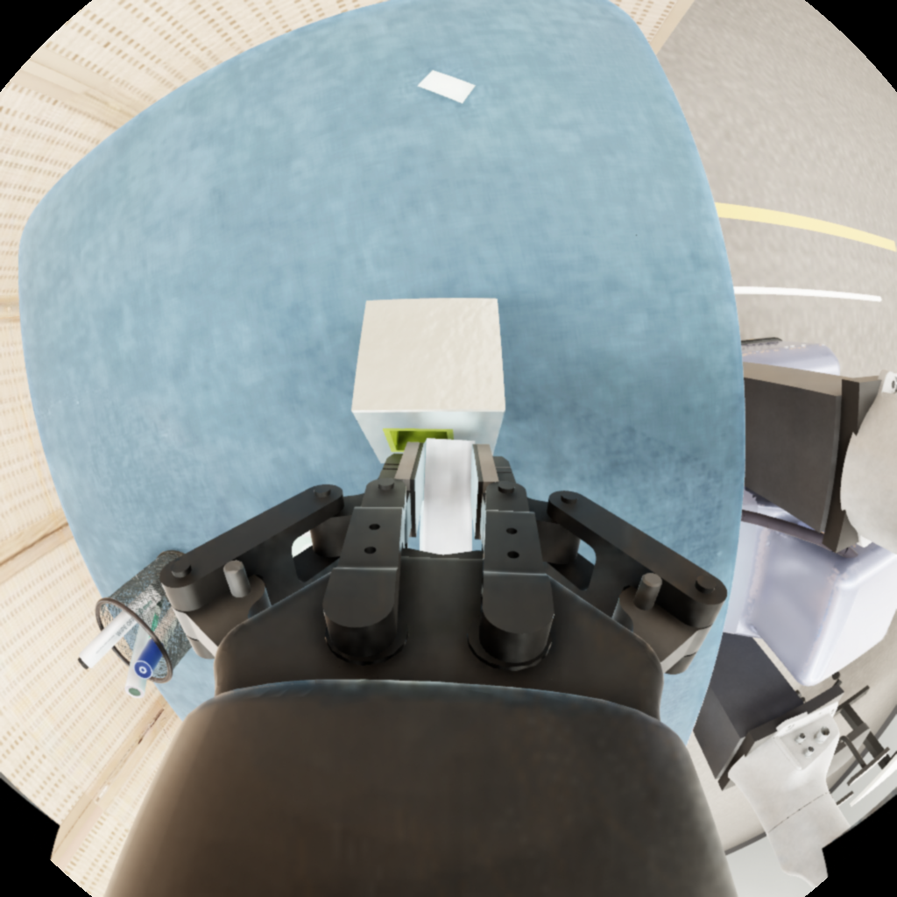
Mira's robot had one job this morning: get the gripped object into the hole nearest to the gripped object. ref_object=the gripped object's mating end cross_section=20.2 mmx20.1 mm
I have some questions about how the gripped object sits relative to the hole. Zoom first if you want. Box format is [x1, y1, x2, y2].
[350, 360, 570, 580]
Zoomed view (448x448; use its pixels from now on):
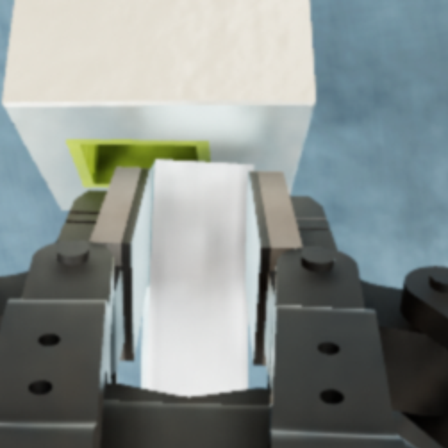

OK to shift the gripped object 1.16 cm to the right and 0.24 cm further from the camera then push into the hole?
No. That move goes the wrong way. Twist the gripped object 9° anticlockwise, as seen from its back end. Shift the gripped object 1.16 cm to the left and 0.24 cm further from the camera. Then slide it straight in.

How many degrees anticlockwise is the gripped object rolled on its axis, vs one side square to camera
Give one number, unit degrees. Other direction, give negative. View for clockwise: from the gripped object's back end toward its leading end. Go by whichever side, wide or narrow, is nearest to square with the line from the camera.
-8

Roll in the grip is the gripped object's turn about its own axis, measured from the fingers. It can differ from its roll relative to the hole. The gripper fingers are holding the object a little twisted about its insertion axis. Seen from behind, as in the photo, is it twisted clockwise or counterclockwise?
Clockwise
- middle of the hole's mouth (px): (142, 165)
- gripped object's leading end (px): (197, 172)
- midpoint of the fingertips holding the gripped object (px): (198, 229)
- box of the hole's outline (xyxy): [78, 144, 199, 184]
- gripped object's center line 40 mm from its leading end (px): (197, 365)
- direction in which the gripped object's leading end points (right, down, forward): [0.00, -0.94, 0.35]
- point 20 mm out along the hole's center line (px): (139, 257)
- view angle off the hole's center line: 69°
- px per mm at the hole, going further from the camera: 1.7
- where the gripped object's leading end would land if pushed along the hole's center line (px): (197, 162)
